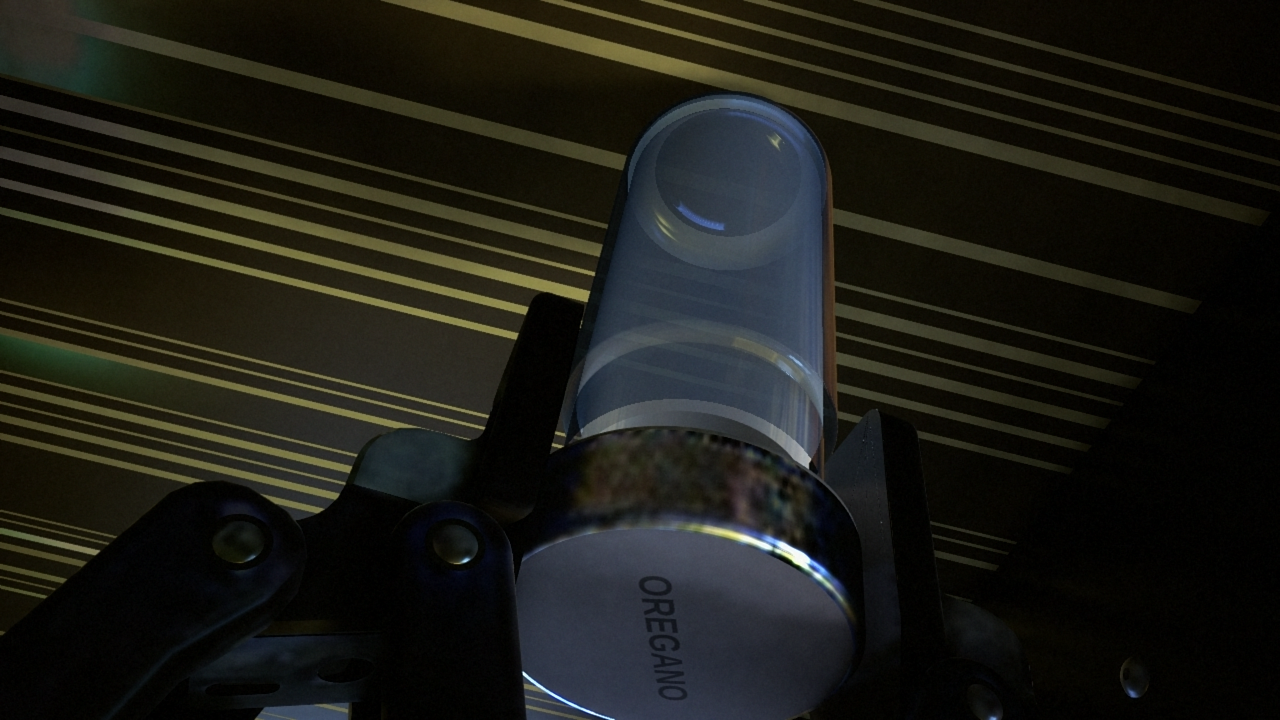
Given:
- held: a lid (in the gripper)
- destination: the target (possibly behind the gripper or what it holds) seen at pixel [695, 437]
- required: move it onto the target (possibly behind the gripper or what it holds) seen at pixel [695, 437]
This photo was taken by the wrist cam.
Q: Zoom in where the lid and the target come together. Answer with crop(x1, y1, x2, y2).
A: crop(420, 10, 1130, 720)
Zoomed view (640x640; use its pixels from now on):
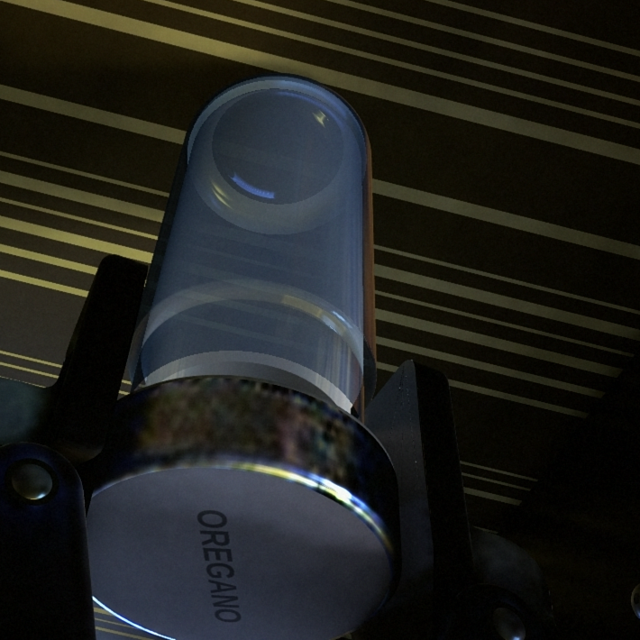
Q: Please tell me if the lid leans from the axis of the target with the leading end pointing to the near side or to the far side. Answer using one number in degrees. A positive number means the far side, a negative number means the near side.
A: -1
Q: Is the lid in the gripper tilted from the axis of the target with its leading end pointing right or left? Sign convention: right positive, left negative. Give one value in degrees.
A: 0
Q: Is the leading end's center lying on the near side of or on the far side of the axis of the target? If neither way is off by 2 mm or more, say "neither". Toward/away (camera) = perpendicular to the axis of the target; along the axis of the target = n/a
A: near side
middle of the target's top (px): [248, 385]
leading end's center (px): [234, 484]
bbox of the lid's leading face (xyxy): [78, 372, 397, 572]
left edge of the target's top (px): [127, 369]
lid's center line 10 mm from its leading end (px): [227, 545]
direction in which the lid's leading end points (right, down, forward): [0.12, -0.67, 0.73]
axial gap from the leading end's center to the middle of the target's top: 30.4 mm
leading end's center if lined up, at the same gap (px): [230, 532]
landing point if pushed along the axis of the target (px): [253, 336]
